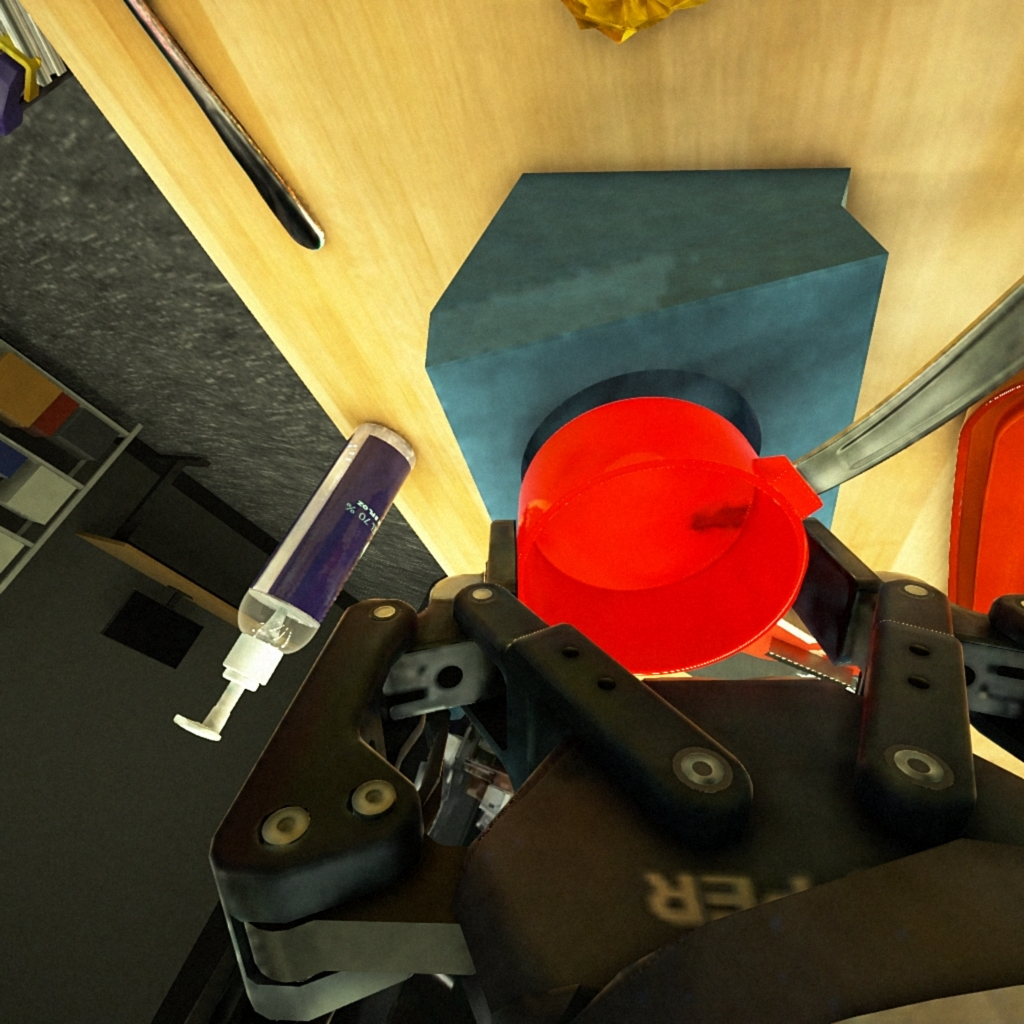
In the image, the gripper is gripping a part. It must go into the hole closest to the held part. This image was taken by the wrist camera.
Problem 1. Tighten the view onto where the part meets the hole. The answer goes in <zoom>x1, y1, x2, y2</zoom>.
<zoom>400, 250, 880, 730</zoom>
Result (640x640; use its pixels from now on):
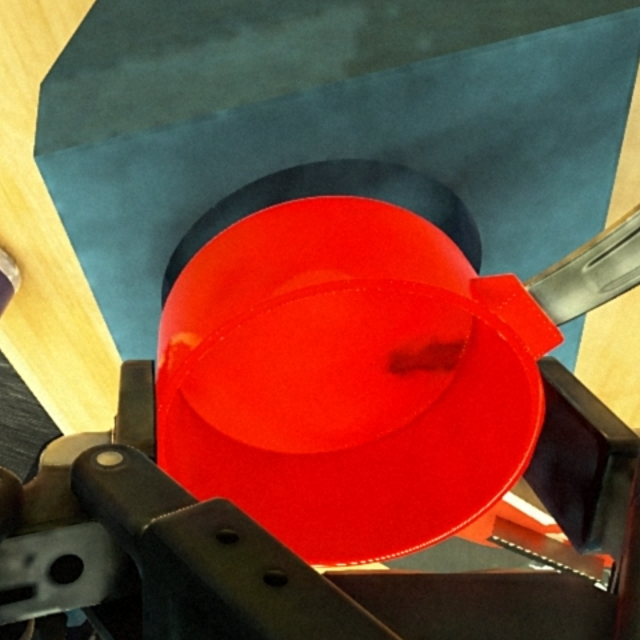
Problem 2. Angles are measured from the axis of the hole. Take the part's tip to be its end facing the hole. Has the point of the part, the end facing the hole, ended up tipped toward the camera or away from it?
Away from it
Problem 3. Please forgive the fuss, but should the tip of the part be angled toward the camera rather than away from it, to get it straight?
Yes
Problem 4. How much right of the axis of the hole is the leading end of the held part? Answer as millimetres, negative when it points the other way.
-3
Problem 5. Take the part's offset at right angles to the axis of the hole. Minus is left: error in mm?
-3 mm
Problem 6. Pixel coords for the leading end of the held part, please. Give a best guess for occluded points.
(315, 336)
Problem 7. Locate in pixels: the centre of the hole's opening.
(318, 292)
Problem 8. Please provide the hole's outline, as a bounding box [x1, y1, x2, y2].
[161, 159, 481, 391]
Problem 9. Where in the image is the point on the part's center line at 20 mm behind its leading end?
(330, 392)
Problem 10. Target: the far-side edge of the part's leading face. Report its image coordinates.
(344, 446)
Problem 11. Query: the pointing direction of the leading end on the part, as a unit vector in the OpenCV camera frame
[0.02, -0.59, 0.81]
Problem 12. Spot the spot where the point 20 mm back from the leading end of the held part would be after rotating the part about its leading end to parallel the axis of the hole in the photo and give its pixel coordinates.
(332, 406)
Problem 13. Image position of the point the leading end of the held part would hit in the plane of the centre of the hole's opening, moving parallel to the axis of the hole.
(305, 293)
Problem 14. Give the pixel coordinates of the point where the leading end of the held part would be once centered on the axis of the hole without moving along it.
(329, 335)
